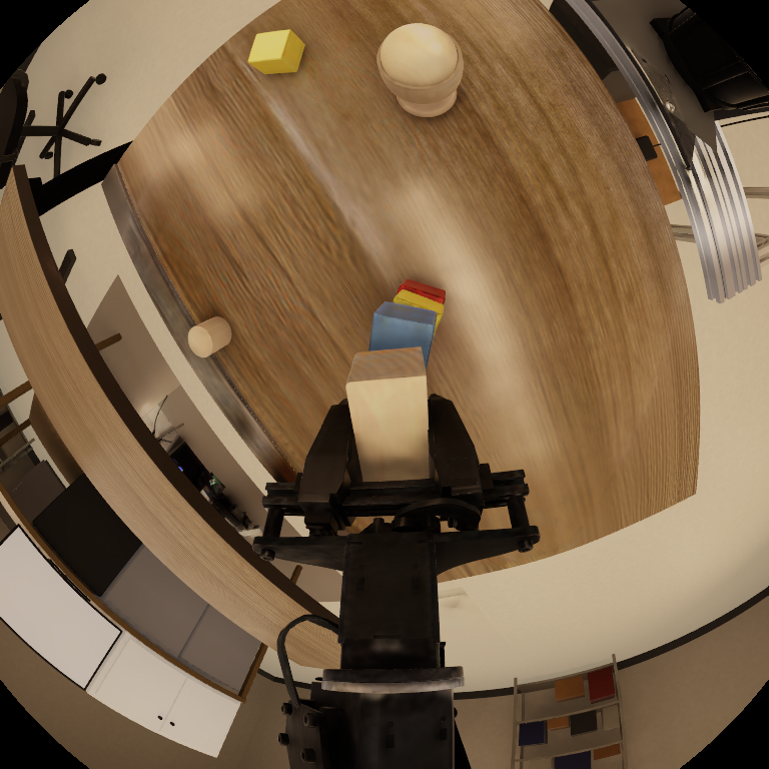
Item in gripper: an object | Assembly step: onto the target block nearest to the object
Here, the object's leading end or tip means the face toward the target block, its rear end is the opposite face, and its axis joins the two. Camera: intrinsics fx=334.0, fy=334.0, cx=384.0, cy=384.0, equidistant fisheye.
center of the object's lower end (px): [393, 409]
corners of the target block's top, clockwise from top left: [372, 312], [436, 324], [413, 431], [359, 419]
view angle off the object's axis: 31°
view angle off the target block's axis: 26°
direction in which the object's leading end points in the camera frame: [0.05, -0.45, 0.89]
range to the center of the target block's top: 16.9 cm
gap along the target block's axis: 17.3 mm
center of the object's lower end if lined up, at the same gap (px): [388, 391]
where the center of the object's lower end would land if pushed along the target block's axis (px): [398, 392]

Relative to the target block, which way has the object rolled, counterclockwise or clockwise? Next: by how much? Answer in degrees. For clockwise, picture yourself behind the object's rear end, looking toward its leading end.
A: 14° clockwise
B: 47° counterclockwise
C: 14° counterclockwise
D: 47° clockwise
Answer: C

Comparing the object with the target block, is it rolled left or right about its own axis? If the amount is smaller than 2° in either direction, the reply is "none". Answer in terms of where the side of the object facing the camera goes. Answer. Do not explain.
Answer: left

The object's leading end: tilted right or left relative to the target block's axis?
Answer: left

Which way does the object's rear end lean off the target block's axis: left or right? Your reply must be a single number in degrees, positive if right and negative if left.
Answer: 8

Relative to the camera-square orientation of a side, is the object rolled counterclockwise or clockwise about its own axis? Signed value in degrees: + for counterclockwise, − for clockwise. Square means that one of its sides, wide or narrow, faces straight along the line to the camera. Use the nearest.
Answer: 7

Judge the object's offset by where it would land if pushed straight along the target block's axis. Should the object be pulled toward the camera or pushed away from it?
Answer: pulled
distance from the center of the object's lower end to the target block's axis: 9.6 mm
